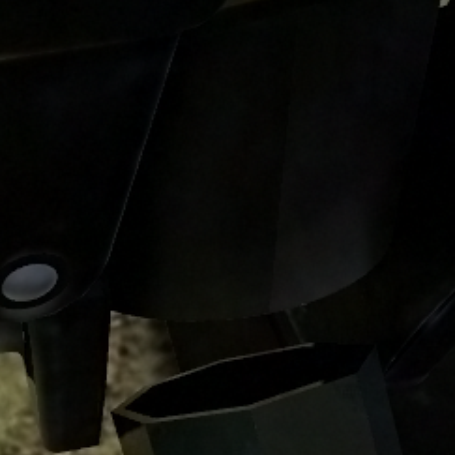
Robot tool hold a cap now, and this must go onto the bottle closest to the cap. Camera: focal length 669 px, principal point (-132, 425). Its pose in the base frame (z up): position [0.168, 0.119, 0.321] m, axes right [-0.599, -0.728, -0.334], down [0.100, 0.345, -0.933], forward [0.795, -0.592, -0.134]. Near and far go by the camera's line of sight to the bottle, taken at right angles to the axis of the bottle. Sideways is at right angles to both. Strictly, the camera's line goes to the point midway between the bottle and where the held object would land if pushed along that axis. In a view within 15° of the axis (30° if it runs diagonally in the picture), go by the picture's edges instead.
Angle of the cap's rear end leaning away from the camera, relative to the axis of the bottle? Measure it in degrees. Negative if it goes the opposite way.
-26
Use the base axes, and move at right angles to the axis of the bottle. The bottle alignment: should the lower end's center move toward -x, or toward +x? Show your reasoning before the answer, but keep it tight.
Move to the right ≈ -1.3 mm, along [-0.91, -0.41, 0.00]
Move further from the camera ≈ -1.2 mm, along [0.41, -0.91, 0.00]
x: -1.3 × -0.91 + -1.2 × 0.41 = 0.7 mm
Answer: +x
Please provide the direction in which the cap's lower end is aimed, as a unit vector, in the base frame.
[0.38, -0.29, -0.88]
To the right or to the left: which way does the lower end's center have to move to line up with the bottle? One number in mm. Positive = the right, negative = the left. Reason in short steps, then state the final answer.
Lower end at (208, 242), bottle at (232, 380)
Gap along the axis ≈ 15.6 mm
Pushed straight on, it lands at (244, 375)
Its miss has a component of 12.9 px to the right
Scale that way ≈ 10.1 px/mm
Offset = 12.9 / 10.1 = 1.3 mm
Answer: -1.3
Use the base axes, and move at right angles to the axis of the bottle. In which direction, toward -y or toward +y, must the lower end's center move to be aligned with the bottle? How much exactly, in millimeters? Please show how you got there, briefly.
Move to the right ≈ -1.3 mm, along [-0.91, -0.41, 0.00]
Move further from the camera ≈ -1.2 mm, along [0.41, -0.91, 0.00]
y: -1.3 × -0.41 + -1.2 × -0.91 = 1.6 mm
Answer: +y, 1.6 mm
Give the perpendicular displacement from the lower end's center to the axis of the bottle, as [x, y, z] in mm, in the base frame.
[0.7, 1.6, 0.0]
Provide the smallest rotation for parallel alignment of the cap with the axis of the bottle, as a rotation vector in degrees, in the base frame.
[18, 23, 0]
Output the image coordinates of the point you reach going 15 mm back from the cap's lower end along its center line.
(212, 100)
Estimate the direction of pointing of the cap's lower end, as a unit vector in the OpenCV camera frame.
[0.28, 0.75, 0.60]
